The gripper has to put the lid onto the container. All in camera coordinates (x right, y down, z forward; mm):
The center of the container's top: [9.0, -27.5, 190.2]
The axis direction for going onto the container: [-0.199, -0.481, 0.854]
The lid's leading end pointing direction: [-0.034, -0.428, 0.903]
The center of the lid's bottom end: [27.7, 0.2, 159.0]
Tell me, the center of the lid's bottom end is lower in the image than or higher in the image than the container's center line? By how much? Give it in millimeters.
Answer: Lower, 8.8 mm

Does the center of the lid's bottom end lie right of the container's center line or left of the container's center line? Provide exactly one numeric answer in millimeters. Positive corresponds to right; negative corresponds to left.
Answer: 10.2

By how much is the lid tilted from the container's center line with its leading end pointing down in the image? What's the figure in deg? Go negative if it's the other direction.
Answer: 4

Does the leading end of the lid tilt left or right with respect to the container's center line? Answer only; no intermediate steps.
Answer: Right
